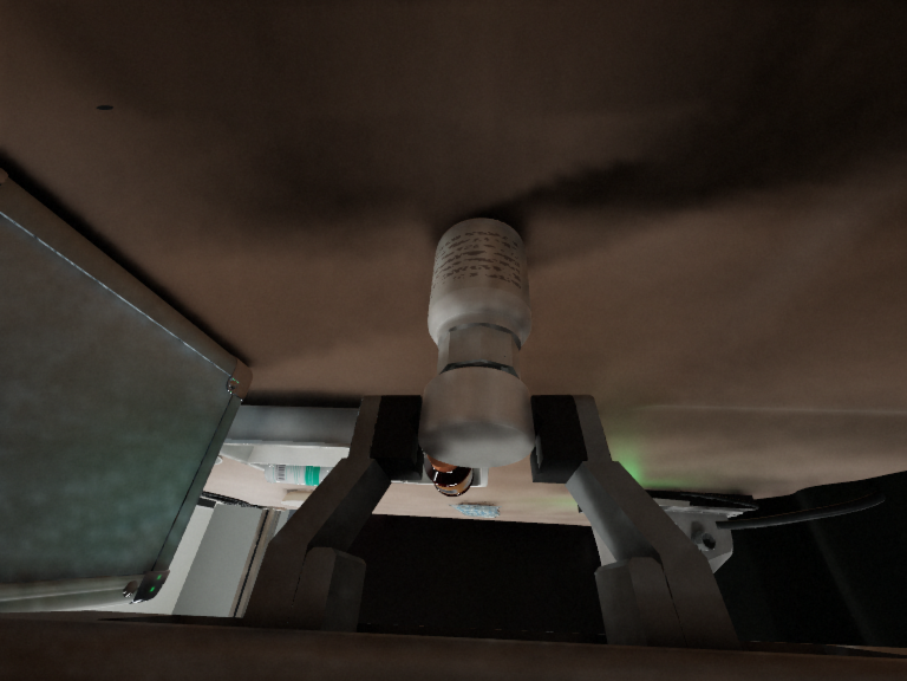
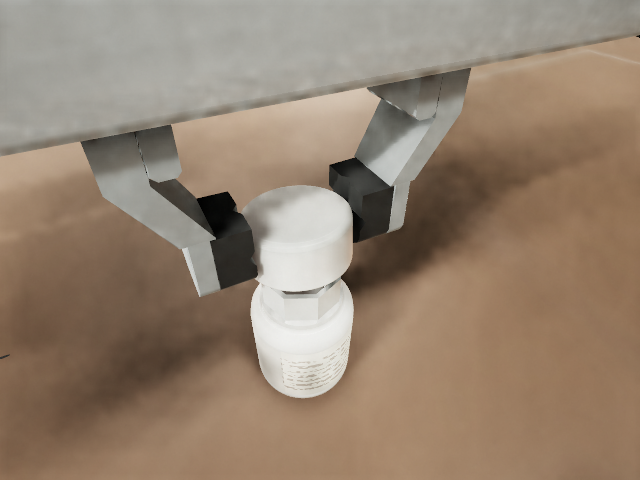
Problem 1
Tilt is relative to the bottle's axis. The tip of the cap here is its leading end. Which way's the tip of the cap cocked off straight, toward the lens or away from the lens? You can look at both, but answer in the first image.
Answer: Away
